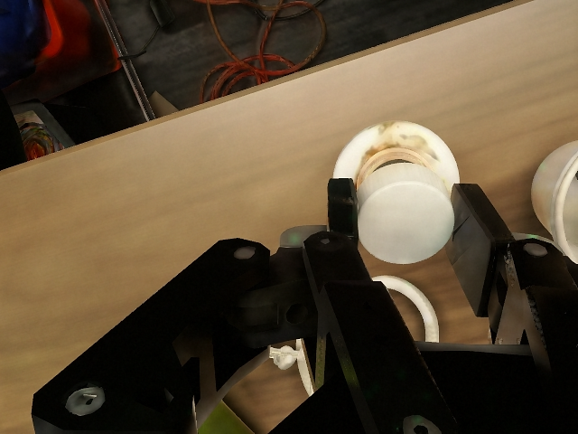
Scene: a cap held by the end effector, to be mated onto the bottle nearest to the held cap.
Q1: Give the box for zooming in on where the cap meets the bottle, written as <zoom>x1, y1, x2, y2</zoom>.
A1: <zoom>310, 100, 490, 280</zoom>
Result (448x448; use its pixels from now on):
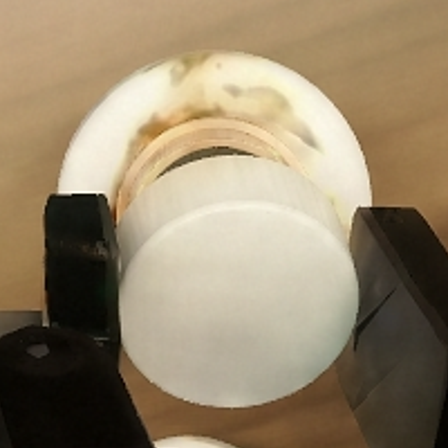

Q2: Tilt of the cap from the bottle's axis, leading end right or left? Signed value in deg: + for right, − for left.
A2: -5

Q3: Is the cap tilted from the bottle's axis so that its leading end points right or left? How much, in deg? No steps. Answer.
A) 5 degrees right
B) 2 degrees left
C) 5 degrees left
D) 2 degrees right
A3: C

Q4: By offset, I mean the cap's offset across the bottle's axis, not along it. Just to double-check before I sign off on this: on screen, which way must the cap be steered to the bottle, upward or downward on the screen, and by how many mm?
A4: Upward, 3.0 mm

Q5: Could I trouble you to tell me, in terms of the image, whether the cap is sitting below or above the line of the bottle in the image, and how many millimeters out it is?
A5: Below, 3.0 mm

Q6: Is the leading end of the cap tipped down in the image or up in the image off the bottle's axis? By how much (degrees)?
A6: 22 degrees up

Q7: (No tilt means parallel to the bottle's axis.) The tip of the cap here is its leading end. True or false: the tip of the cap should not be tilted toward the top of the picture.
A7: True

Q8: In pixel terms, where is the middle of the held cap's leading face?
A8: [225, 260]

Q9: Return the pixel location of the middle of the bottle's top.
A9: [219, 226]

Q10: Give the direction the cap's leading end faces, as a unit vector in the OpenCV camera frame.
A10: [0.05, -0.51, 0.86]

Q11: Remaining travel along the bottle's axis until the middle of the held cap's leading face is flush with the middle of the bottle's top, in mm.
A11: Can't tell exactly from nearly end-on: probably 0 to 11 mm. A side view would settle it.

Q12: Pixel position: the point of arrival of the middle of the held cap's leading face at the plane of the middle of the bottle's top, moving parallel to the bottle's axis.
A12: [222, 251]

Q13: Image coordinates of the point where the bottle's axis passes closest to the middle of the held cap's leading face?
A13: [221, 234]
